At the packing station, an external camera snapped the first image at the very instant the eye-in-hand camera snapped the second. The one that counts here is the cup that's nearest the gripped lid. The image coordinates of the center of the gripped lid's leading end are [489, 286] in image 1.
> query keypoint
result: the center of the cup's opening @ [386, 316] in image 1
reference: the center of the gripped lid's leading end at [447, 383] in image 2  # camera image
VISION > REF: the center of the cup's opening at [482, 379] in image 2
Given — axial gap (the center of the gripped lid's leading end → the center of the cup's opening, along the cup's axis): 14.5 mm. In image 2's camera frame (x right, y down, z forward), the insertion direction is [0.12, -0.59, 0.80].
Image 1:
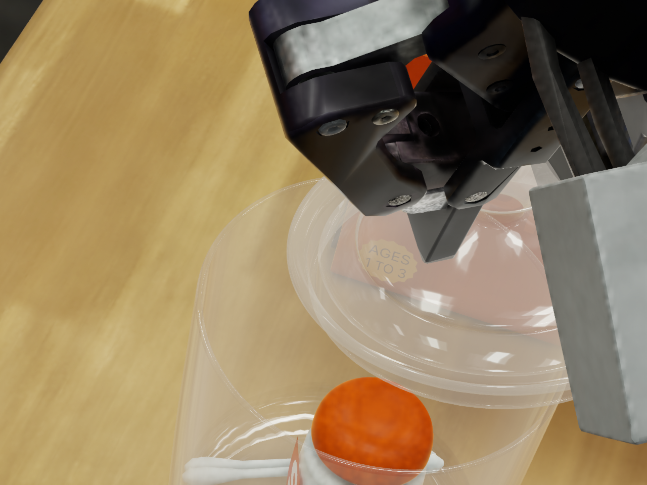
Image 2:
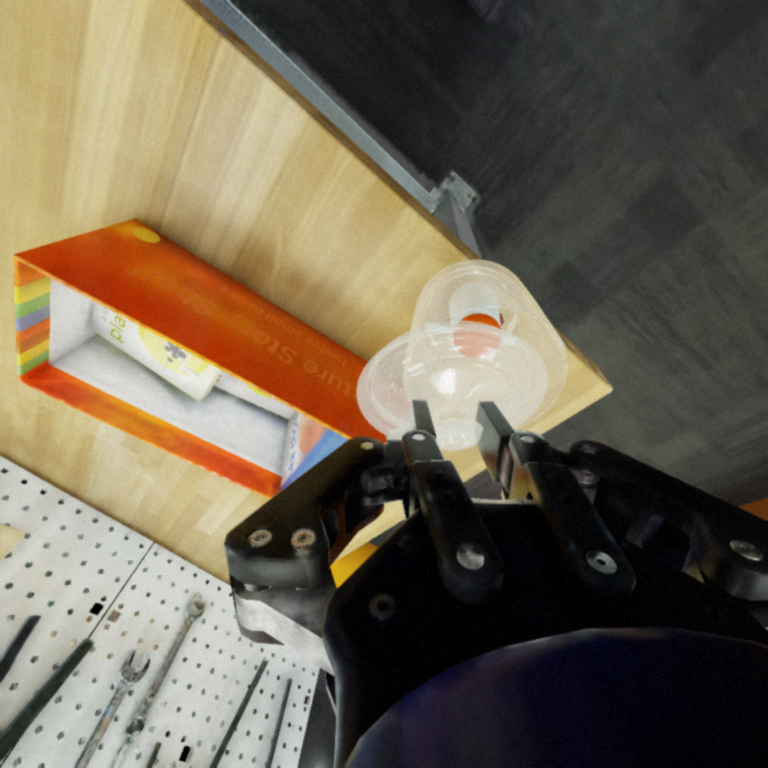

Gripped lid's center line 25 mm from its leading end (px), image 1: [497, 200]
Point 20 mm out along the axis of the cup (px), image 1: [402, 261]
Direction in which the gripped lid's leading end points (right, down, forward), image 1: [-0.02, 0.78, 0.63]
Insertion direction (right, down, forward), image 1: [-0.17, 0.65, 0.74]
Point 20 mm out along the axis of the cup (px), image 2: [486, 402]
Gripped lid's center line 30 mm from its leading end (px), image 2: [453, 431]
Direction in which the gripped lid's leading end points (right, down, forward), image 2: [0.03, -0.75, 0.66]
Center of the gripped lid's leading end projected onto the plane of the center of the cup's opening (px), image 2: [446, 367]
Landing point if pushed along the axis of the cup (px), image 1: [476, 325]
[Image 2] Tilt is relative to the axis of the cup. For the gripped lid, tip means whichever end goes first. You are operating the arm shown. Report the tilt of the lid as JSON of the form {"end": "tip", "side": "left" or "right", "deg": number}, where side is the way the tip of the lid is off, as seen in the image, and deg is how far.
{"end": "tip", "side": "left", "deg": 2.1}
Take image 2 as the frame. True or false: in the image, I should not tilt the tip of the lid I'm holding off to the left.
True
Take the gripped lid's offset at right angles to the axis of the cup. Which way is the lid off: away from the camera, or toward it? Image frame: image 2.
toward
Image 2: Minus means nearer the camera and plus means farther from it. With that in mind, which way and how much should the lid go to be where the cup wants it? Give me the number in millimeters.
+11.0 mm
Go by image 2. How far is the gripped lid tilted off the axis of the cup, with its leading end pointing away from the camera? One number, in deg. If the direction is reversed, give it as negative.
-12.9
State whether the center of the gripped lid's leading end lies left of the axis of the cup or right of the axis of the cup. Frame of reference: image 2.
Left
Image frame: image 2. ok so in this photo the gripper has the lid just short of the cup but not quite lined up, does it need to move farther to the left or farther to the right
farther to the right
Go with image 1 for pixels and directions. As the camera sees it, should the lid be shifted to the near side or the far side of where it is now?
the near side
